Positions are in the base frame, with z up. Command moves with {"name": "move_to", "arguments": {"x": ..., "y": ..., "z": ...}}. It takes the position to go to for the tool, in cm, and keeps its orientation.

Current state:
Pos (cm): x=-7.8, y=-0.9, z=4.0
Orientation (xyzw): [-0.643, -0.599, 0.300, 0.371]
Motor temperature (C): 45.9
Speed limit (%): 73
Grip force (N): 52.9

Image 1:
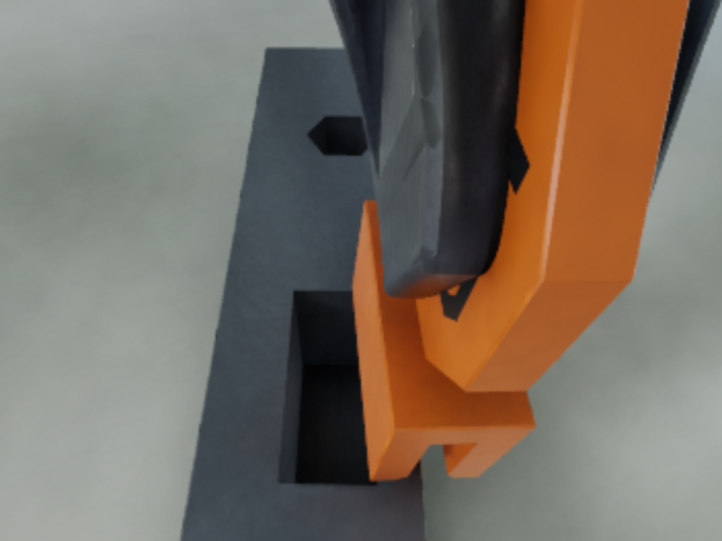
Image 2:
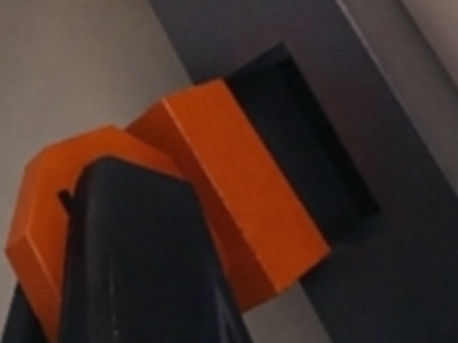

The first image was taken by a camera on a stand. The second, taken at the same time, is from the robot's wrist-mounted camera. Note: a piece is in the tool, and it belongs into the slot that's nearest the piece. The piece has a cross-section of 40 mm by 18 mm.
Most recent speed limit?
73%
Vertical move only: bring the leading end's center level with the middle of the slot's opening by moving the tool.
{"name": "move_to", "arguments": {"x": -7.8, "y": -0.9, "z": 3.8}}
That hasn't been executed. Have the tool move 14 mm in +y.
{"name": "move_to", "arguments": {"x": -7.8, "y": 0.5, "z": 4.0}}
